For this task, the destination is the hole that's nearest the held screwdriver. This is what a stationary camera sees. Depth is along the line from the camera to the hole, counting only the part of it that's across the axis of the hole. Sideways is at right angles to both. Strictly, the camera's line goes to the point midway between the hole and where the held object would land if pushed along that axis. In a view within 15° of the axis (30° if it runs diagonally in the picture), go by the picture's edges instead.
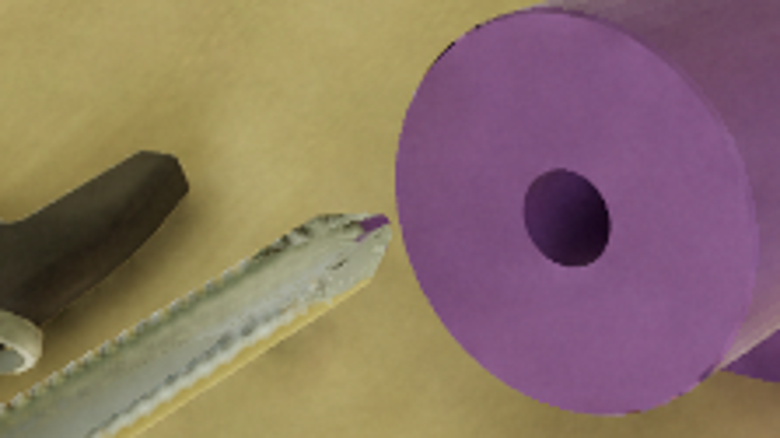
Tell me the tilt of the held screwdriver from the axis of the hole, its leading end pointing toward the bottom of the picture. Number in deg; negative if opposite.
-7
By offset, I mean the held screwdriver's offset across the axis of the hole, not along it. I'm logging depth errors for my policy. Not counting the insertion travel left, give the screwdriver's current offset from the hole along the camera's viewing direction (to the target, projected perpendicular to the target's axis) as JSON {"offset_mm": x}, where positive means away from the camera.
{"offset_mm": 0.8}
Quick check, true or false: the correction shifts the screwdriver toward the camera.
True
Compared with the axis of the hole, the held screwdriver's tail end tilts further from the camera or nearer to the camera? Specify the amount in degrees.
Further, 12 degrees
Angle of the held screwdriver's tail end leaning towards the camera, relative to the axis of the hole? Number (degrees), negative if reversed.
-12
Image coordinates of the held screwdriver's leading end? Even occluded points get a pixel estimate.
(381, 225)
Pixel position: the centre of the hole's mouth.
(566, 218)
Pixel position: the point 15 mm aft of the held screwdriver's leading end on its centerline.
(226, 322)
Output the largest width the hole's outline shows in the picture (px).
102 px
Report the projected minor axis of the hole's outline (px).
83 px
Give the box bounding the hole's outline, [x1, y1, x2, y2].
[523, 169, 610, 267]
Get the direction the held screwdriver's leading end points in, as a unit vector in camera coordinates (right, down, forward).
[0.49, -0.43, 0.76]
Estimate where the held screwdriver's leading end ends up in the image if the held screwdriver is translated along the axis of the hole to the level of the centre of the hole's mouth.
(530, 161)
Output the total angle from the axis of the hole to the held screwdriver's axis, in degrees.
14 degrees
